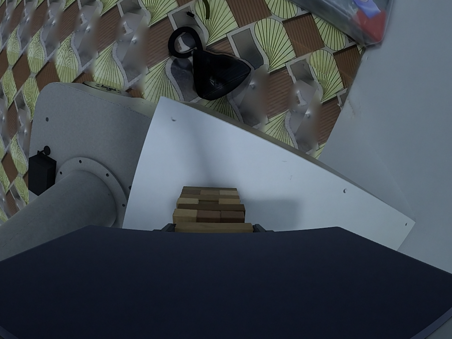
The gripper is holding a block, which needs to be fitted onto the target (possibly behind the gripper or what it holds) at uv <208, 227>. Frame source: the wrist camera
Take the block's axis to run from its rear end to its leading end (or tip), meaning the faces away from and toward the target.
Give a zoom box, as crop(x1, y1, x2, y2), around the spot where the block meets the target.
crop(160, 140, 290, 270)
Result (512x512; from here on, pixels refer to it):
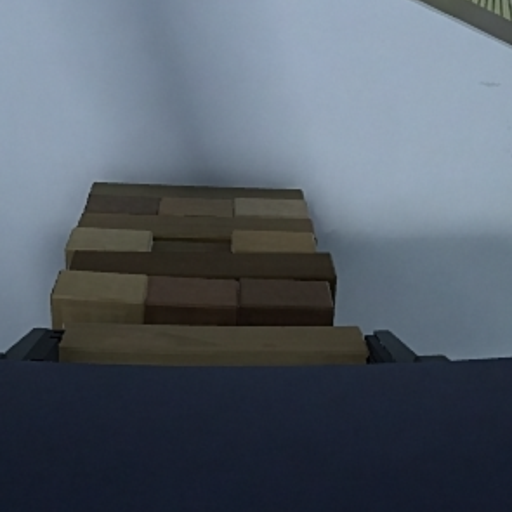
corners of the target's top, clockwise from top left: [141, 302], [240, 306], [235, 385], [143, 382]
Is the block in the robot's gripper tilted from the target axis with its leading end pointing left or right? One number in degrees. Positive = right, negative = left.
0
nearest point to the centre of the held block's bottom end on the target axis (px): [188, 364]
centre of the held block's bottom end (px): [211, 367]
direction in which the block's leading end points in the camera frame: [-0.05, -0.20, 0.98]
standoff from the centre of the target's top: 7.7 mm
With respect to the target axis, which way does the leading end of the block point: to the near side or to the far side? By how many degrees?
7° to the far side
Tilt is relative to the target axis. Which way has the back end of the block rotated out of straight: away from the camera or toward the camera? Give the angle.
Toward the camera, 7°
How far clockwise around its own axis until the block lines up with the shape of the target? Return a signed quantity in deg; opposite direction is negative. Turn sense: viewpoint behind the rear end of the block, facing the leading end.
+1
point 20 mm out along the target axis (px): [186, 397]
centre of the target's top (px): [190, 345]
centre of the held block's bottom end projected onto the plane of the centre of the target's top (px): [211, 348]
